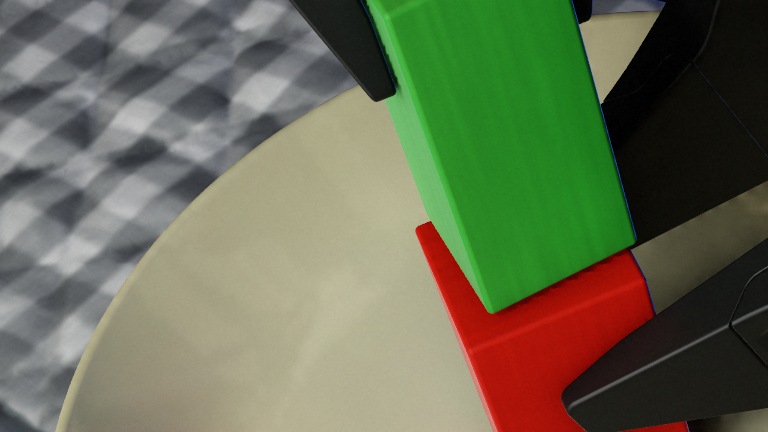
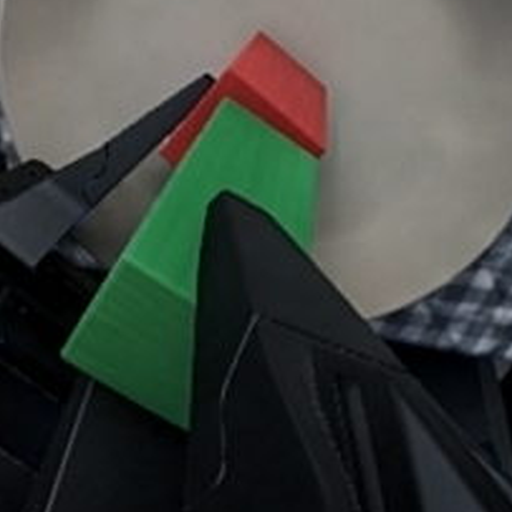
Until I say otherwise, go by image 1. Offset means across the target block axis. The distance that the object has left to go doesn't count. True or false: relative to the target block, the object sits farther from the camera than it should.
True
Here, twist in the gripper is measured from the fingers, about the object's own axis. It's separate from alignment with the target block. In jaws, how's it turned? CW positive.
-7°
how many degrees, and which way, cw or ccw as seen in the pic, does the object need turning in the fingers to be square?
7° cw
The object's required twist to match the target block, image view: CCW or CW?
CW
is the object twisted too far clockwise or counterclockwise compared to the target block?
counterclockwise
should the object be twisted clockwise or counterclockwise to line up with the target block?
clockwise
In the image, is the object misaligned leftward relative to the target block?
No
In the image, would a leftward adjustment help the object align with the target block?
Yes
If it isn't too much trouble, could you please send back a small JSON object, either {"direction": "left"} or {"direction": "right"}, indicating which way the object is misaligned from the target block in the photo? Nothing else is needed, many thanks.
{"direction": "right"}
